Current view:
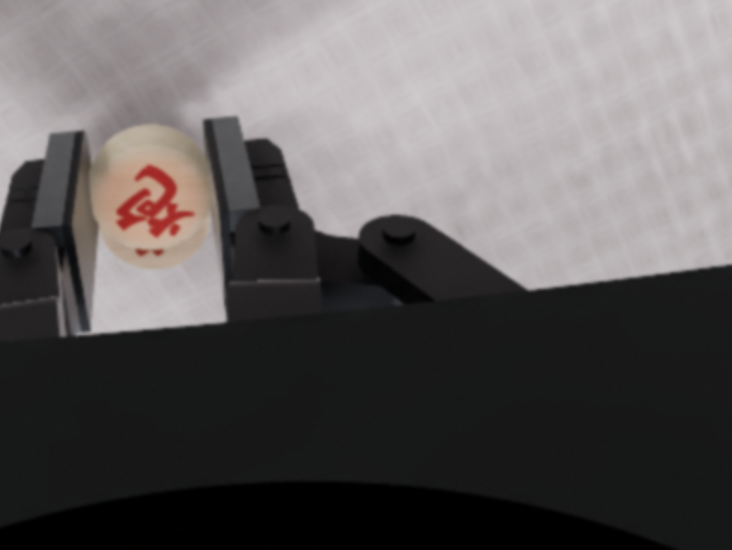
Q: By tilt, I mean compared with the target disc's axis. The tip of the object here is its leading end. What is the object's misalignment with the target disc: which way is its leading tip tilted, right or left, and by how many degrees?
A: Left, 3.5 degrees

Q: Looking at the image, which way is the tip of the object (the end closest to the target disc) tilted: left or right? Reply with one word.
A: left

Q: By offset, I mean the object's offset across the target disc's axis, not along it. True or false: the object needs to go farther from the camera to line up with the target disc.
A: True

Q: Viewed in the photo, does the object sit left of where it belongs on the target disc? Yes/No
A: Yes

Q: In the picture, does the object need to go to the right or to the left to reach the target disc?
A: It needs to go to the right.
